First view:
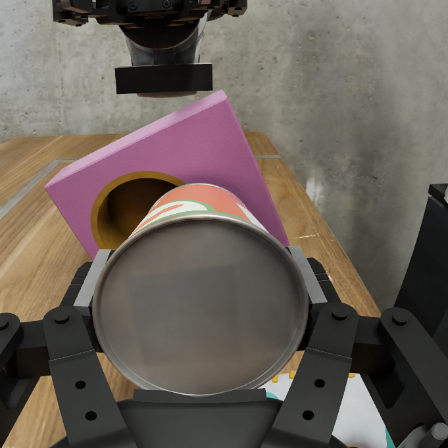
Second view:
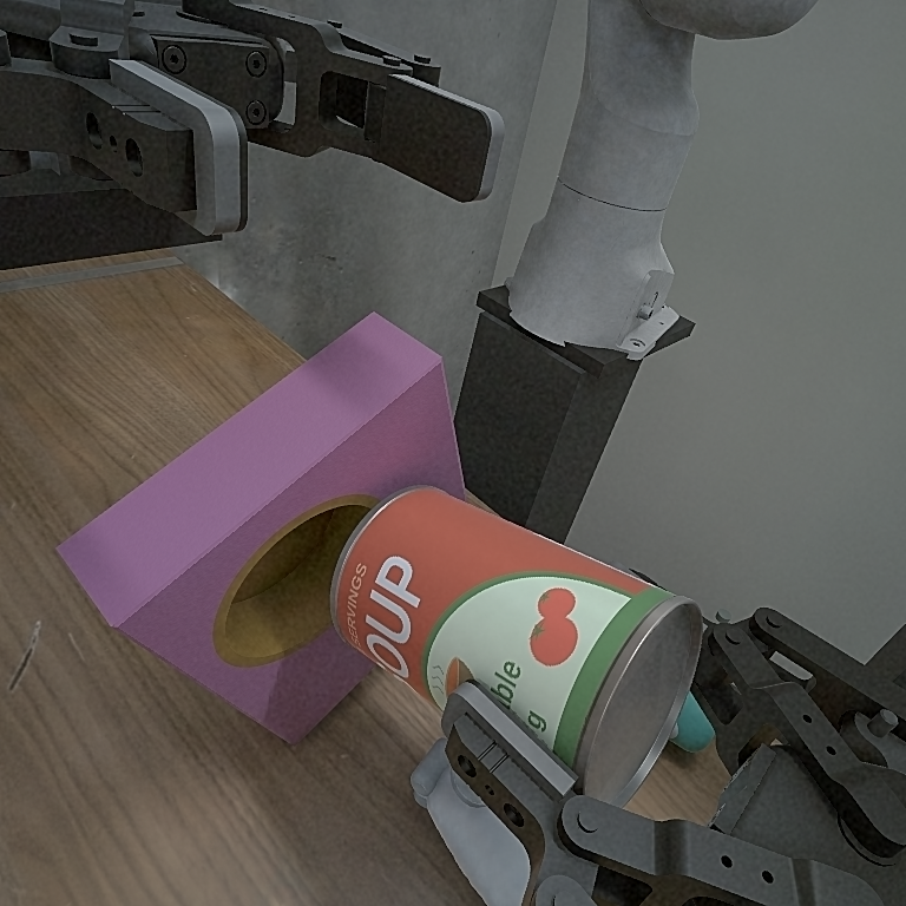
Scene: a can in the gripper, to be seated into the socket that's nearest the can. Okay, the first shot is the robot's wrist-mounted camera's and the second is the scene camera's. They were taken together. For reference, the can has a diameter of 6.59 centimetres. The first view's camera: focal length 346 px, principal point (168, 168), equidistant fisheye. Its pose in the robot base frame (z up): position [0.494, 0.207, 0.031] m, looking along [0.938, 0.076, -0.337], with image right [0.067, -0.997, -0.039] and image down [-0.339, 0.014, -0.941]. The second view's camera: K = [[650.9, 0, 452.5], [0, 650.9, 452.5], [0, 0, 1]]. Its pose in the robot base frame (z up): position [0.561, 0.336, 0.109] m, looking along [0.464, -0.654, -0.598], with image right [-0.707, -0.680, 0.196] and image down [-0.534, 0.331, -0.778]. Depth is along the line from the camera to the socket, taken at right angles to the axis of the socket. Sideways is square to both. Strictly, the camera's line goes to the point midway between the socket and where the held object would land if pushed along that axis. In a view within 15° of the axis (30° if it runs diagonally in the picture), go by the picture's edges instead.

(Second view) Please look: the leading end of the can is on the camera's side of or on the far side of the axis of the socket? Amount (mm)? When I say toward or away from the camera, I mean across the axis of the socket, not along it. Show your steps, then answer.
The second view: leading end at (400, 568), socket at (310, 582)
The first view: leading end at (198, 239), socket at (149, 228)
Let g be the gap along the axis, d the offset away from the second view's camera, and s the offset downward in the second view
s ≈ -25.8 mm
In the second view it looks 19.5 mm out along the axis: 0.87 g + 0.49 d + 0.03 s = 19.5
In the first view it looks 29.1 mm across the axis (right is positive): 0.74 d - 0.68 s = 29.1
Solving: g = 14.5 mm, d = 15.6 mm
Answer: Far side, 15.6 mm

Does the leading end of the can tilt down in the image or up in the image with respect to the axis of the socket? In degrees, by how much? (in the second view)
Down, 9°

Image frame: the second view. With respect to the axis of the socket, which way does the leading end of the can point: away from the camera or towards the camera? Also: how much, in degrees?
Away, 15°
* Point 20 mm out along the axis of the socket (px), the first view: (145, 245)
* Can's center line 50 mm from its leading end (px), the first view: (199, 267)
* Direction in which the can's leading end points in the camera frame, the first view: [0.08, -0.04, 1.00]
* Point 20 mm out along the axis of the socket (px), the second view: (346, 619)
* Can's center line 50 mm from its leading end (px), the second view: (505, 628)
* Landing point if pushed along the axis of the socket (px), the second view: (375, 545)
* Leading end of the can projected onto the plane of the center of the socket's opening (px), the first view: (198, 227)
